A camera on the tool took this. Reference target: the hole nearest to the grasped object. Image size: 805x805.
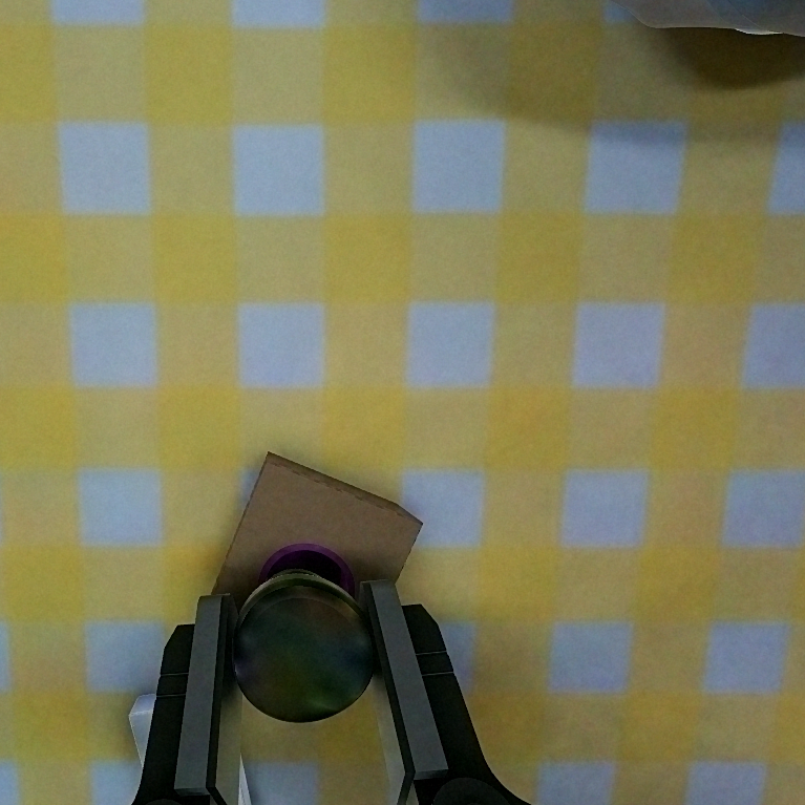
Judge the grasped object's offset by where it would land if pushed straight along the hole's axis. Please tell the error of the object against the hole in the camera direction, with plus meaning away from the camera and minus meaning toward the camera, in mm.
+1 mm
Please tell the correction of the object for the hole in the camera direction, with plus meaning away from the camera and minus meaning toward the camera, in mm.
-1 mm
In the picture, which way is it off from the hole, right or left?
left
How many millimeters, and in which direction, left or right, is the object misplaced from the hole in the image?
3 mm, left
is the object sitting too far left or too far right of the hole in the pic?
too far left
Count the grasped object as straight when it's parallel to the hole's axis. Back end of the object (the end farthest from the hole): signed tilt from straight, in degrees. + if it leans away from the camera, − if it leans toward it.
-4°
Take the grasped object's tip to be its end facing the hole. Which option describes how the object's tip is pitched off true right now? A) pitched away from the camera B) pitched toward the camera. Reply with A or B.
A
